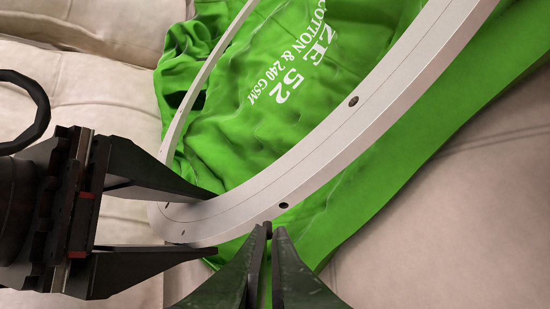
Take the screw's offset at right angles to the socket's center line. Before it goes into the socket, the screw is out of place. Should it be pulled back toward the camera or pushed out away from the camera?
Pulled back
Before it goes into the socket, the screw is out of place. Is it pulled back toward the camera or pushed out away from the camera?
Pushed out
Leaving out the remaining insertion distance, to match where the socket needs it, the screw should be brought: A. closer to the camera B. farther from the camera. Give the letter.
A
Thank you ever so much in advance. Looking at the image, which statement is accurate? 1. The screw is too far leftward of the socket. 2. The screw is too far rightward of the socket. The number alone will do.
1
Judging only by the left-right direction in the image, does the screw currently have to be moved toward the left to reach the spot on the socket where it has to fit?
No
